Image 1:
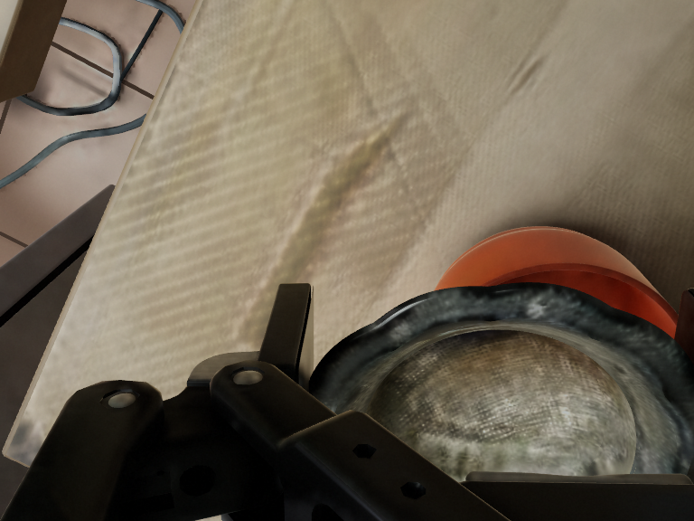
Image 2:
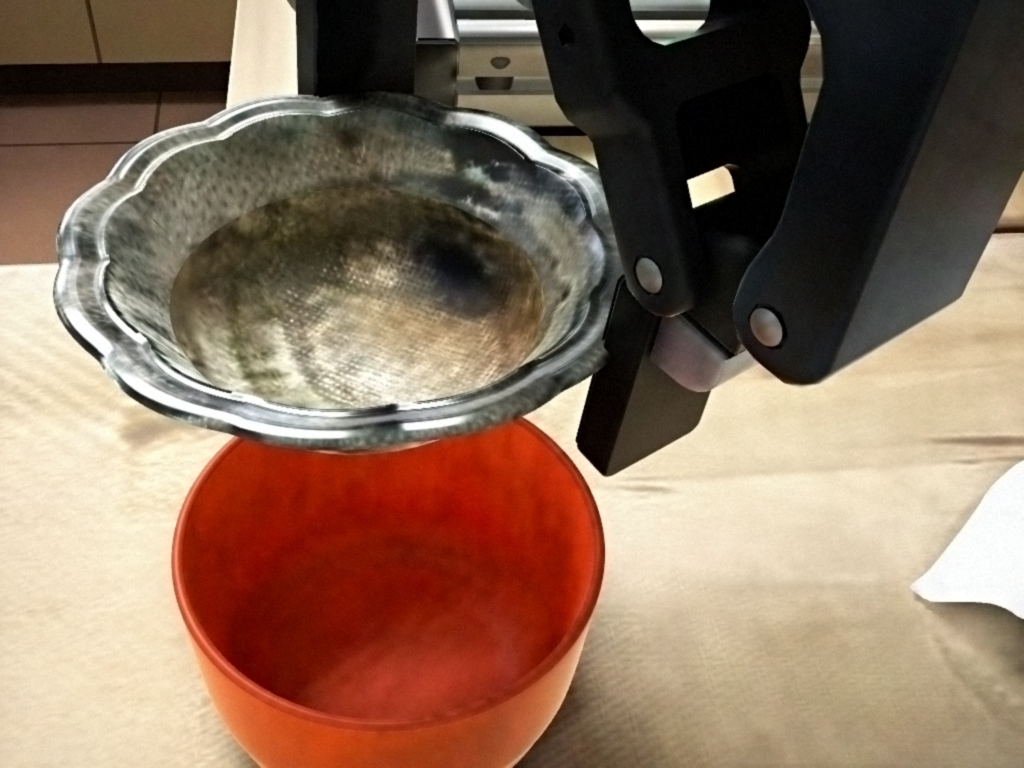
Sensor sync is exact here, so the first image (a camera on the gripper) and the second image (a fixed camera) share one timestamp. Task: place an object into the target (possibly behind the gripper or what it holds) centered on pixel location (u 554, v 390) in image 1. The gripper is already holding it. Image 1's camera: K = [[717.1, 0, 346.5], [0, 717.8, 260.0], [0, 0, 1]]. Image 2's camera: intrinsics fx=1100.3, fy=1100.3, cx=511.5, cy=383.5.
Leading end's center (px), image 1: (488,409)
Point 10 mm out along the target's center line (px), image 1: (561,411)
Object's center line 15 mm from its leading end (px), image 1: (494,446)
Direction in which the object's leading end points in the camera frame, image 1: [0.10, -0.38, 0.92]
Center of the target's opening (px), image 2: (392,531)
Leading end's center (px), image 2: (360,369)
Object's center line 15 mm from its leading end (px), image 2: (358,302)
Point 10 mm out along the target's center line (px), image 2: (392,494)
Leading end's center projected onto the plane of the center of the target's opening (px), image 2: (363,444)
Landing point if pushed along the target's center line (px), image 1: (481,367)
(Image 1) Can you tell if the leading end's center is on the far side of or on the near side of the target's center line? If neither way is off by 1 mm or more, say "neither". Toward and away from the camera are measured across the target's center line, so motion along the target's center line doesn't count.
Near side
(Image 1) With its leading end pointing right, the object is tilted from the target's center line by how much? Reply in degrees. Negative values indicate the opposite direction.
1
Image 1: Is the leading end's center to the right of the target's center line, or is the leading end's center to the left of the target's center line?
Left
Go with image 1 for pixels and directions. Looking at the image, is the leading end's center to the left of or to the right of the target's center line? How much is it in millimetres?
17.2 mm left
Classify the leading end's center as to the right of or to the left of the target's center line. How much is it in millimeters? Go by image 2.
5.0 mm left
